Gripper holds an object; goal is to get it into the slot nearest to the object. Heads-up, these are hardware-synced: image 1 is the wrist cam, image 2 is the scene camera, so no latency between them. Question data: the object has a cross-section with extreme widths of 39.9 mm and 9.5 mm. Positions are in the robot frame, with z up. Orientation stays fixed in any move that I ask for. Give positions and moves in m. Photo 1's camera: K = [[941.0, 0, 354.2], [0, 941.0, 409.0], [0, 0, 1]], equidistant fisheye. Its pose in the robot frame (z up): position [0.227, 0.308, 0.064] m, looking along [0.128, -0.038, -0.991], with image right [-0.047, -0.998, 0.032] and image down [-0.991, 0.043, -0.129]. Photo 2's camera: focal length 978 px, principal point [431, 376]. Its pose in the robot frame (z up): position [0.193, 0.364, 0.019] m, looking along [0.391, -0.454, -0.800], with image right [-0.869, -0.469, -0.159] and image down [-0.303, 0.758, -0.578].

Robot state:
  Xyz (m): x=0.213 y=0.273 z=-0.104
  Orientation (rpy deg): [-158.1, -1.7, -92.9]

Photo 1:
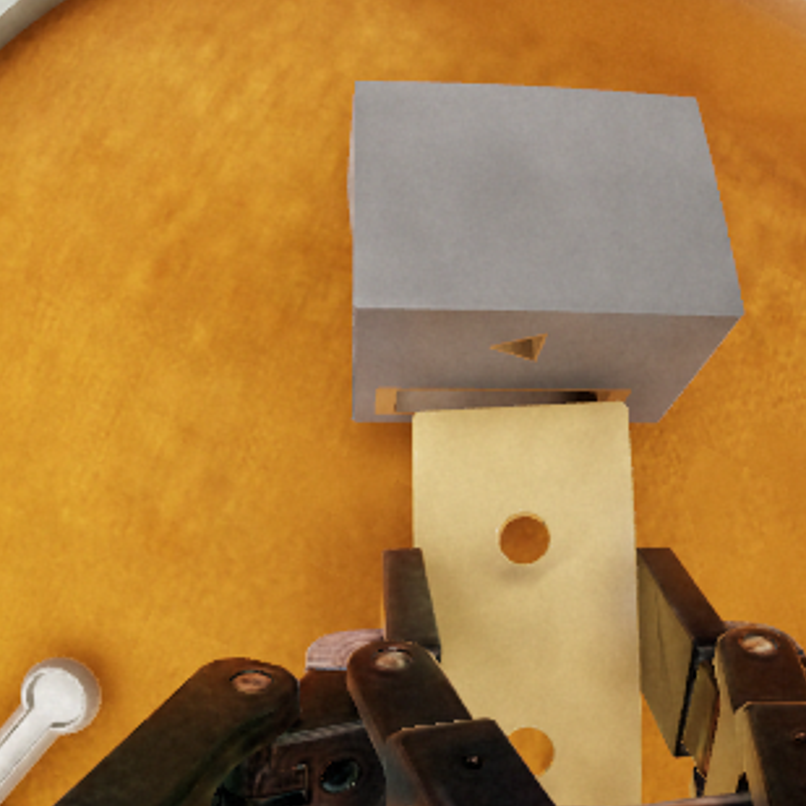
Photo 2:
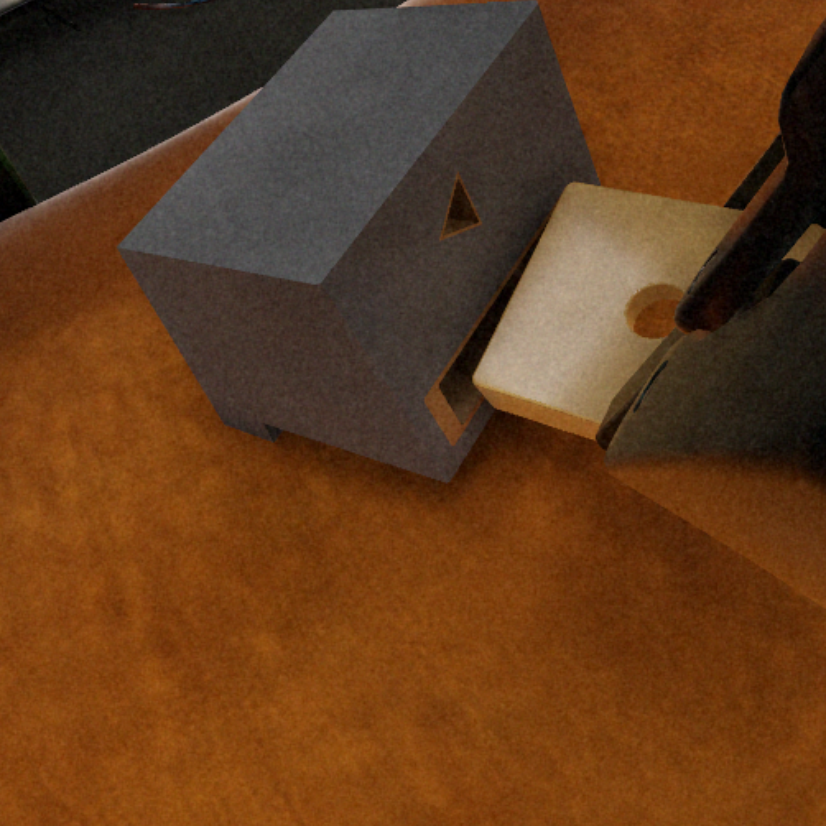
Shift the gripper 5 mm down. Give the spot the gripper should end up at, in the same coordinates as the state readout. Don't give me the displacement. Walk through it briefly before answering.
Now at x=0.213 y=0.273 z=-0.104
Move by x=0.000 y=0.000 z=-0.005
x: 0.213 + 0.000 = 0.213
y: 0.273 + 0.000 = 0.273
z: -0.104 - 0.005 = -0.109
So: x=0.213 y=0.273 z=-0.109
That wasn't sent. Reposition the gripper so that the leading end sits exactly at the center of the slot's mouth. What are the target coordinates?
x=0.216 y=0.275 z=-0.108
